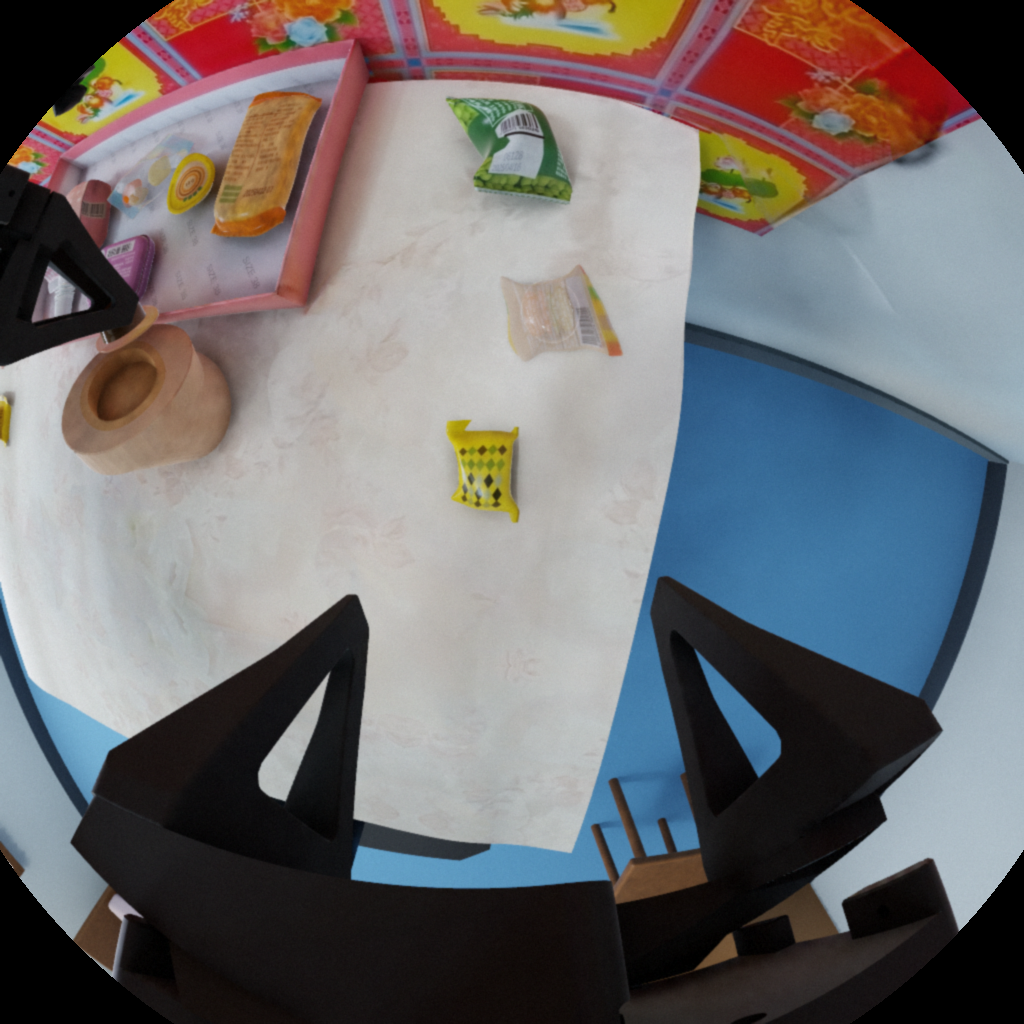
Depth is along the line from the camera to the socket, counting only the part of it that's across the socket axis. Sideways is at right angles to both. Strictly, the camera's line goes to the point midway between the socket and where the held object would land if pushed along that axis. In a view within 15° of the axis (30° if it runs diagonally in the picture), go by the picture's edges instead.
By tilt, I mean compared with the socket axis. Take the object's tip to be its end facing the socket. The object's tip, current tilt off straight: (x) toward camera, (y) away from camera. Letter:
x

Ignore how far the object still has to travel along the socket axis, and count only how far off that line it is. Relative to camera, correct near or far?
Near

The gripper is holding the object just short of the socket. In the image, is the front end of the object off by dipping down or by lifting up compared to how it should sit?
down

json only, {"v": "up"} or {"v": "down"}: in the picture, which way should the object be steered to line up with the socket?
{"v": "down"}

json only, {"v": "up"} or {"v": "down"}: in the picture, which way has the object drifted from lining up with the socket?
{"v": "up"}
